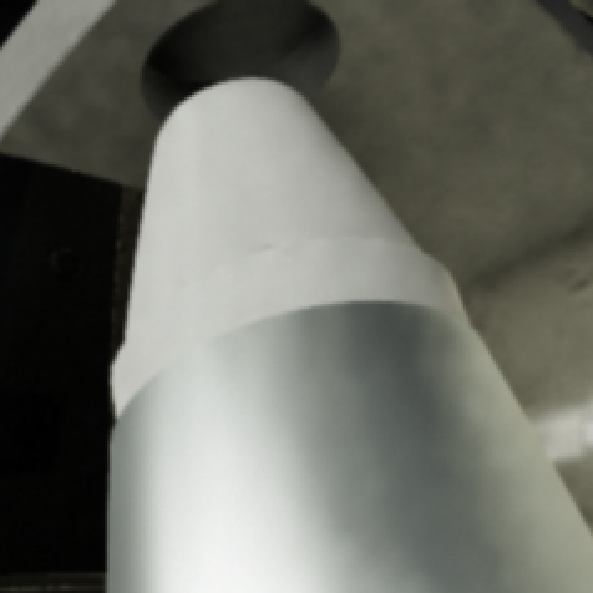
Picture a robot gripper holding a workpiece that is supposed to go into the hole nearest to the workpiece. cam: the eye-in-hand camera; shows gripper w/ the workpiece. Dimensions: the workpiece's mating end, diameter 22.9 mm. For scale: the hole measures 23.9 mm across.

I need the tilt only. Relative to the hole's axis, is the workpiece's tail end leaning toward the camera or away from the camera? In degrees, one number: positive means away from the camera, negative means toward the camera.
3.1
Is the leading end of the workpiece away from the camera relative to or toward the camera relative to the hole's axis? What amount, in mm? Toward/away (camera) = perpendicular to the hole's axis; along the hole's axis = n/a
away, 3.2 mm
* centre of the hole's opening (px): [240, 67]
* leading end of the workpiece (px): [231, 119]
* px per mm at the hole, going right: 8.7
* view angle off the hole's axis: 38.4°
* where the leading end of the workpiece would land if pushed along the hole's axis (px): [224, 89]
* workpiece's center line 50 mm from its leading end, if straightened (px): [308, 443]
